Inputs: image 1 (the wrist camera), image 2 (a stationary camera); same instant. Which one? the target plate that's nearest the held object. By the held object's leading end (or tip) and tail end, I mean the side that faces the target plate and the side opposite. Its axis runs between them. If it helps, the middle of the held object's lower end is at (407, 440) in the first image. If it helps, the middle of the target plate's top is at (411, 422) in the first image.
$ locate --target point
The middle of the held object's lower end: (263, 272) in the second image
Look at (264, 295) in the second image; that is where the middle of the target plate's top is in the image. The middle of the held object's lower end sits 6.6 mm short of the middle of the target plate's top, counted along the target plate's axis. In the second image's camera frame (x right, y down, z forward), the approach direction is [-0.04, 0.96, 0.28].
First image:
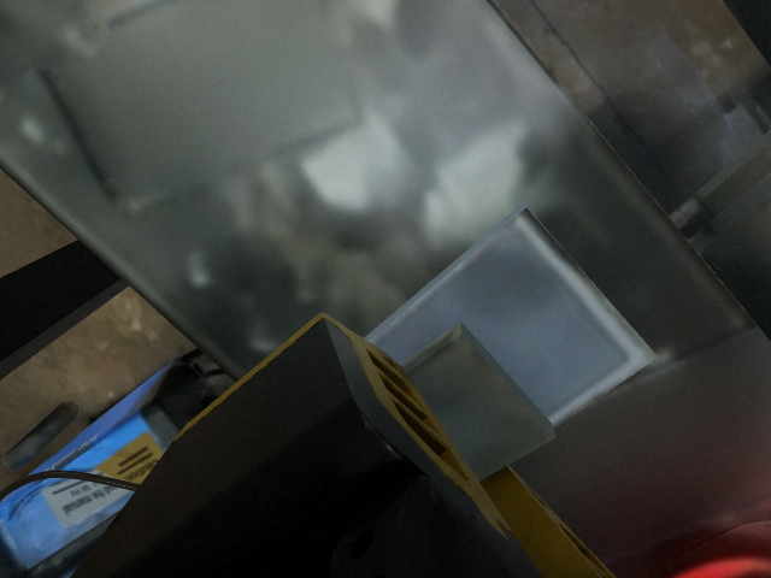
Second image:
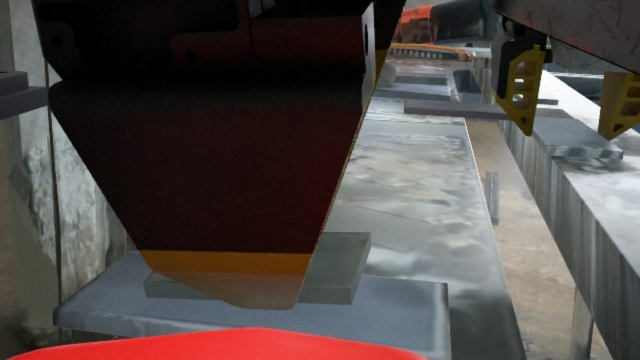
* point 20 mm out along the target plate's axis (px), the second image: (266, 227)
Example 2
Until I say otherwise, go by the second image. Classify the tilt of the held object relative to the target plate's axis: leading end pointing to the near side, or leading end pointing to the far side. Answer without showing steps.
far side
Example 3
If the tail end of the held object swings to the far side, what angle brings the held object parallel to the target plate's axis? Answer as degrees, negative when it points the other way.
4
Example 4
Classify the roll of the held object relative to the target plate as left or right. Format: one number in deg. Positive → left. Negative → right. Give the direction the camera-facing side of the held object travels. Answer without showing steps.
0
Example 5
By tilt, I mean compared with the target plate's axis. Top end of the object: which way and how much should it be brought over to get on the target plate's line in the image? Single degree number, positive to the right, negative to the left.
7°
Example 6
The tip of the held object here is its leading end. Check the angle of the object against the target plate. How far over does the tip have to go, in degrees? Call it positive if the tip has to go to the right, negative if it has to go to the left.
-7°
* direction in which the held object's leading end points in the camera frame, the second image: [0.08, 0.93, 0.35]
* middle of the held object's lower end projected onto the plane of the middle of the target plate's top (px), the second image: (262, 294)
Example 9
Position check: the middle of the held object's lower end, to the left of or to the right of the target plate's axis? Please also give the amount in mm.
0.6 mm left
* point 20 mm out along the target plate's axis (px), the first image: (408, 478)
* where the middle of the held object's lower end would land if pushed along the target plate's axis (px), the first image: (407, 423)
